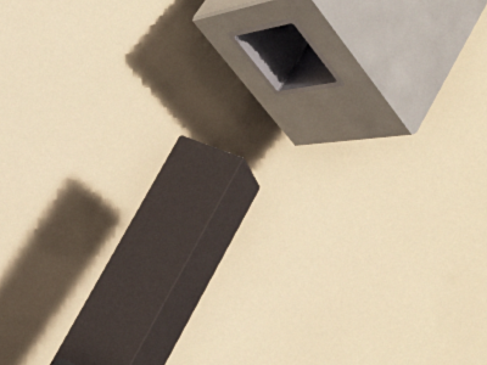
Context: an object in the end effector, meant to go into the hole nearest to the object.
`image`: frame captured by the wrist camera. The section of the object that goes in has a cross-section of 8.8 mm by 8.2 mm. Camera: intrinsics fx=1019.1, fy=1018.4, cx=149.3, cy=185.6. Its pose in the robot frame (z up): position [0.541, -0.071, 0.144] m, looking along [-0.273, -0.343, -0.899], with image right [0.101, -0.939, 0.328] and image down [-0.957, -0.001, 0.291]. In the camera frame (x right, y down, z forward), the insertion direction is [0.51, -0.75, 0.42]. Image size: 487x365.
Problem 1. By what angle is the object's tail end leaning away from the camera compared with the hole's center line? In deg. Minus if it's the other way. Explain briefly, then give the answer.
If it were straight, the object would be seen about 62° from end-on
It's seen about 73° from end-on
Its tail end leans 73 - 62 = 11° further from the camera, so its leading end points nearer to the camera
Answer: 11
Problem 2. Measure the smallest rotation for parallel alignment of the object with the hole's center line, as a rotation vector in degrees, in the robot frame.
[3, 8, -8]
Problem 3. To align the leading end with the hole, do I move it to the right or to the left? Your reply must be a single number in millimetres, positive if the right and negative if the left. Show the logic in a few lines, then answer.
Leading end at x=221, y=160, hole at x=284, y=58
Gap along the axis ≈ 16.8 mm
Pushed straight in, it lands at x=286, y=58
Its miss has a component of 1.7 px to the right
Scale that way ≈ 8.12 px/mm
Offset = 1.7 / 8.12 = 0.2 mm
Answer: -0.2
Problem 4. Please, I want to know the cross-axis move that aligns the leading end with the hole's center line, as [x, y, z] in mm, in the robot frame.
[0.0, 0.1, -0.3]
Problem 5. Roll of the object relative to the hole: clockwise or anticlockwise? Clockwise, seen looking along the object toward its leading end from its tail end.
clockwise
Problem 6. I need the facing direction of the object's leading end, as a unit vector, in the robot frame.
[0.79, -0.54, -0.30]
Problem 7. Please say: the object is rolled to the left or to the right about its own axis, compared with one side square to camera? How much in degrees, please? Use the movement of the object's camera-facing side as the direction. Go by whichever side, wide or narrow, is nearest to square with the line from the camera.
28 degrees left
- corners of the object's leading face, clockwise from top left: x=179, y=133, x=244, y=156, x=262, y=186, x=199, y=163
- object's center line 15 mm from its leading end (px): x=158, y=271
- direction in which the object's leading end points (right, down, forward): [0.49, -0.84, 0.24]
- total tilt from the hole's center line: 12 degrees
